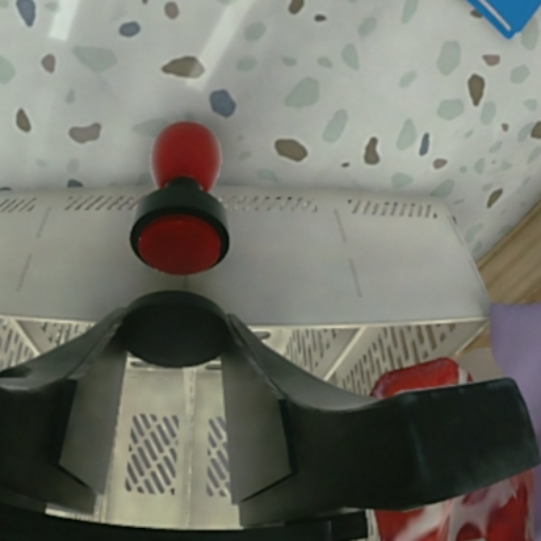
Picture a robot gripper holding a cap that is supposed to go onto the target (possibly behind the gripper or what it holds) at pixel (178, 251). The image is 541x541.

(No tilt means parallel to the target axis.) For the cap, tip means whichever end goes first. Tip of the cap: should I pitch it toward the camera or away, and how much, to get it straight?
Toward, 7°

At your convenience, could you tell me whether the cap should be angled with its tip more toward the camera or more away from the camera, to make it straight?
Toward

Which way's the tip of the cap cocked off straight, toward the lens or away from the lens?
Away

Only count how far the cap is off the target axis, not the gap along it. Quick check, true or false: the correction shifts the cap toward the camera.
True
